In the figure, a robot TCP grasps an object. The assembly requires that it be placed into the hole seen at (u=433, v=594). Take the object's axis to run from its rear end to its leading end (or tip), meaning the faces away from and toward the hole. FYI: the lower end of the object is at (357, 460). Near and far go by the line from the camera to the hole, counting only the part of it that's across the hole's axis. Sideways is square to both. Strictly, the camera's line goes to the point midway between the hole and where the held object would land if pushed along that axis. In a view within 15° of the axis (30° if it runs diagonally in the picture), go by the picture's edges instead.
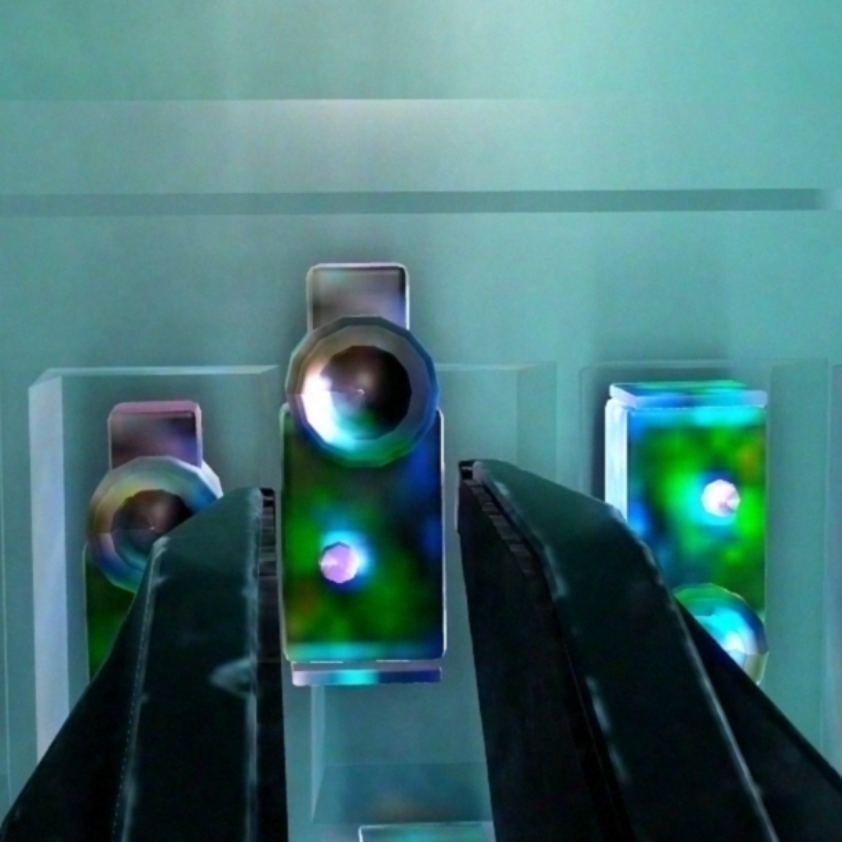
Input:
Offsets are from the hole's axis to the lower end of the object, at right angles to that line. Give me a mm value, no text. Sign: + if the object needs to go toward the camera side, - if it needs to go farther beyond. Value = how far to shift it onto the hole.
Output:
-14

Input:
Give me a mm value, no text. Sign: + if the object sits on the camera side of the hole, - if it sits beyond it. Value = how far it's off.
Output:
14

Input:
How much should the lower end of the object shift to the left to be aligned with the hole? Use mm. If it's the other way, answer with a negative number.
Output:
-1

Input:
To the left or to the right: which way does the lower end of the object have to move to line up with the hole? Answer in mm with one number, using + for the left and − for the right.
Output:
-1

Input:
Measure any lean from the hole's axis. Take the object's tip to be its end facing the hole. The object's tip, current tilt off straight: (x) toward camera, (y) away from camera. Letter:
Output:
y

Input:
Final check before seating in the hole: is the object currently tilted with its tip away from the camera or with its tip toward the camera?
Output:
It is tilted with its tip 3° away from the camera.
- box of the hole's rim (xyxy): [308, 360, 557, 824]
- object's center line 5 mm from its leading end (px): (361, 469)
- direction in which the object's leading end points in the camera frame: [-0.02, -0.03, 1.00]
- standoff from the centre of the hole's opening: 3 mm
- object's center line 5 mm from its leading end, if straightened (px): (362, 471)
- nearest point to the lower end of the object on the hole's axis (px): (438, 605)
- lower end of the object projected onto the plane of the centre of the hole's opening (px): (354, 453)
